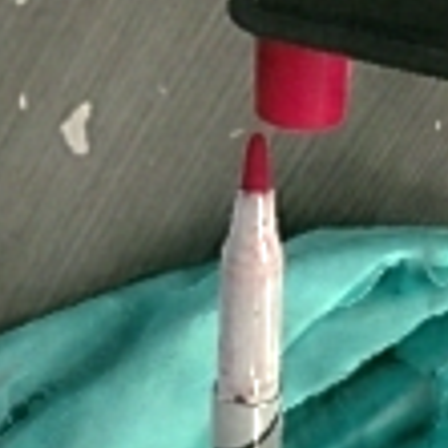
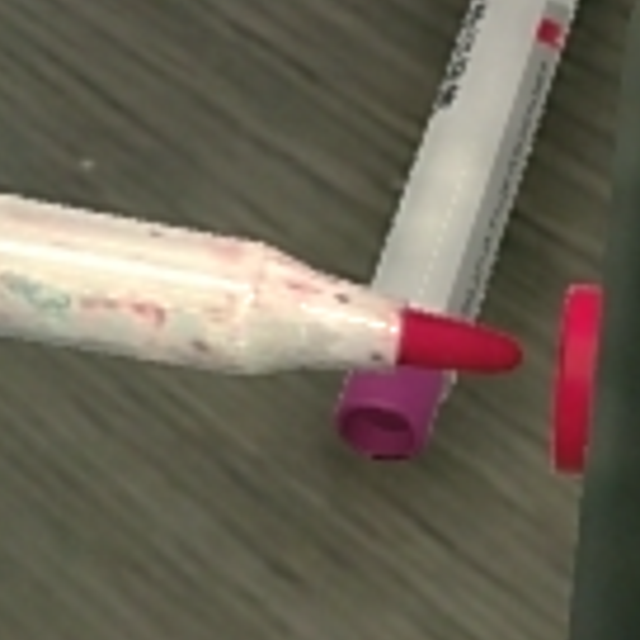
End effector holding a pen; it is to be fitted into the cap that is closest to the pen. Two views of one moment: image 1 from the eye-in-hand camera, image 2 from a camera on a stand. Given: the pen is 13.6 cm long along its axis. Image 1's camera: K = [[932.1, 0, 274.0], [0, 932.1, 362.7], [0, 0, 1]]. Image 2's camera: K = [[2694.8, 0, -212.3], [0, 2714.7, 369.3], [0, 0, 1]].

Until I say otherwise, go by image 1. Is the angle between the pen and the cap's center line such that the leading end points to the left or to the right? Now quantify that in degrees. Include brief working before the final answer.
Leading end at [257, 132]
30 mm back along its center line: [248, 349]
If it were straight, that would be at [250, 338]
The difference has a component of 0.6 px to the left
At about 7.23 px/mm, that's 0.6 / 7.23 = 0.1 mm
Its back end leans asin(0.1 / 30) = 0° that way
Answer: 0 deg

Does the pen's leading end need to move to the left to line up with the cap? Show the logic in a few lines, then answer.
Leading end at [257, 132], cap at [299, 115]
Gap along the axis ≈ 2.6 mm
Pushed straight in, it lands at [258, 111]
Its miss has a component of 40.7 px to the left
Scale that way ≈ 8.38 px/mm
Offset = 40.7 / 8.38 = 4.9 mm
Answer: no

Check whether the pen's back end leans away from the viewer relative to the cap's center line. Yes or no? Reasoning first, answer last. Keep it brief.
Leading end at [257, 132]
30 mm back along its center line: [248, 349]
If it were straight, that would be at [250, 338]
The difference has a component of 11.7 px toward the viewer
At about 4.04 px/mm, that's 11.7 / 4.04 = 2.9 mm
Its back end leans asin(2.9 / 30) = 6° that way, so its leading end points away from the viewer
Answer: no
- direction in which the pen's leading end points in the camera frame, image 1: [0.05, -0.87, -0.49]
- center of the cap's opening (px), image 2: [561, 379]
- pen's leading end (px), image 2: [521, 357]
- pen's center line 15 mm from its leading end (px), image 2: [270, 313]
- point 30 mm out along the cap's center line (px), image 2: [51, 335]
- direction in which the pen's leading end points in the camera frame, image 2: [0.94, 0.18, -0.29]
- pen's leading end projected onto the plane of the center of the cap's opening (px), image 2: [566, 361]

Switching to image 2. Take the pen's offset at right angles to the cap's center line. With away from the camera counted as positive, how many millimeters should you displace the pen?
-4.8 mm
